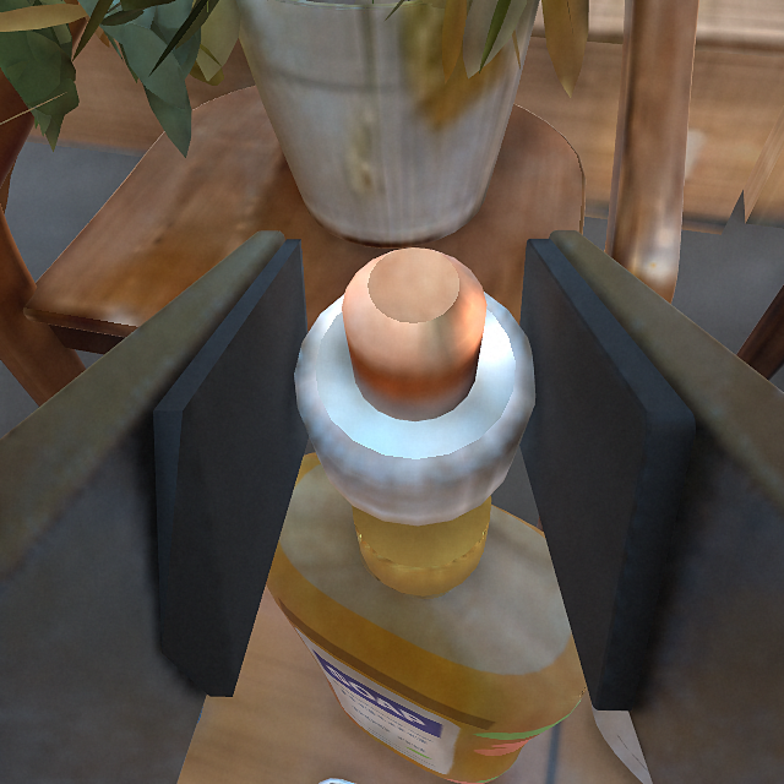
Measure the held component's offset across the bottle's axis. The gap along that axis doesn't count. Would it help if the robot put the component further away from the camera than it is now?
No
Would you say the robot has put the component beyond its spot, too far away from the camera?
Yes
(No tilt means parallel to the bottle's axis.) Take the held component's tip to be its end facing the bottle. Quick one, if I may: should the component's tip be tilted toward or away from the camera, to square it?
Toward
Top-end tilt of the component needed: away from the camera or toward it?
The top end needs tilting 9° away from the camera.
